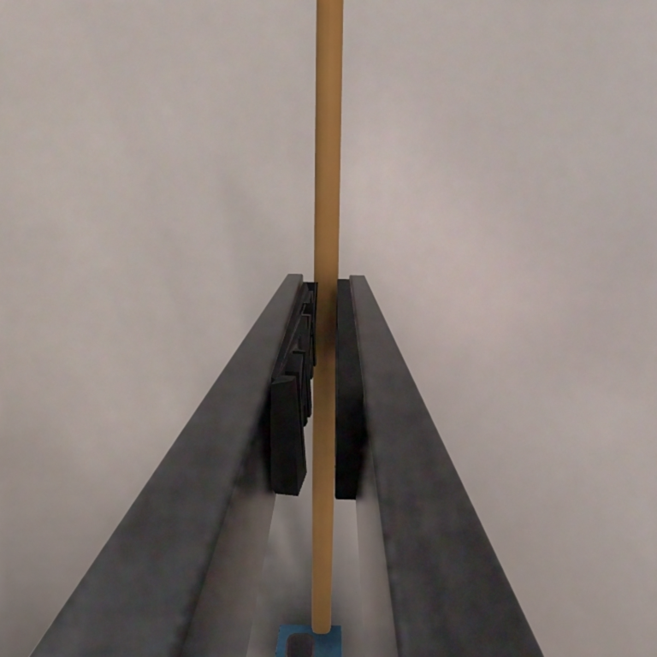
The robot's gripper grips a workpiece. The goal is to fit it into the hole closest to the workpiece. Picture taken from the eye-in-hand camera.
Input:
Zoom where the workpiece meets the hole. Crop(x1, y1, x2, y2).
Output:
crop(240, 517, 380, 657)
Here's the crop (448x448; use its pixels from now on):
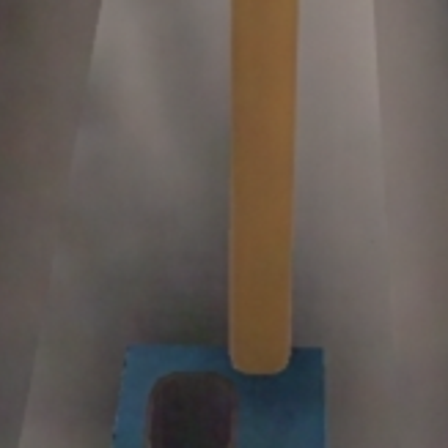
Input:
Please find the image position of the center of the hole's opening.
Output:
(191, 419)
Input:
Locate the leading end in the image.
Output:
(260, 344)
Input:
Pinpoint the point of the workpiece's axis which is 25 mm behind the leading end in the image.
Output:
(262, 186)
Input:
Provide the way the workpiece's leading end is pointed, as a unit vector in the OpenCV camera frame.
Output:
[-0.02, 0.96, 0.29]
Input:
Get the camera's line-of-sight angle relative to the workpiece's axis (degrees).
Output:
31.2
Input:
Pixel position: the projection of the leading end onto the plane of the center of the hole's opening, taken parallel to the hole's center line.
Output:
(260, 370)
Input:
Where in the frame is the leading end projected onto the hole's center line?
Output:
(191, 392)
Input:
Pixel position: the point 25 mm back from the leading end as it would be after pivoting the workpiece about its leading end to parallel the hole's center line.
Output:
(261, 153)
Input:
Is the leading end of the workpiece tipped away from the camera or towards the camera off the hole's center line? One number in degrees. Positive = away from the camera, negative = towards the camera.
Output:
9.1
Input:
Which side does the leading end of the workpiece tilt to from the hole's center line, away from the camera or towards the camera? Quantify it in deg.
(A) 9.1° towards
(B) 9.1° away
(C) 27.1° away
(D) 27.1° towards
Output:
B
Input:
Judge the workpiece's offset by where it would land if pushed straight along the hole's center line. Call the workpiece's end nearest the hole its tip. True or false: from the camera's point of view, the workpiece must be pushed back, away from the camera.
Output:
False
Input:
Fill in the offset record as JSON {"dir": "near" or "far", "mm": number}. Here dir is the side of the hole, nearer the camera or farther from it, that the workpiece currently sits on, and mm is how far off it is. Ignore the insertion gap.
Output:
{"dir": "far", "mm": 4.9}
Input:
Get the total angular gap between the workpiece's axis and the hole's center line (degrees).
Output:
9.1
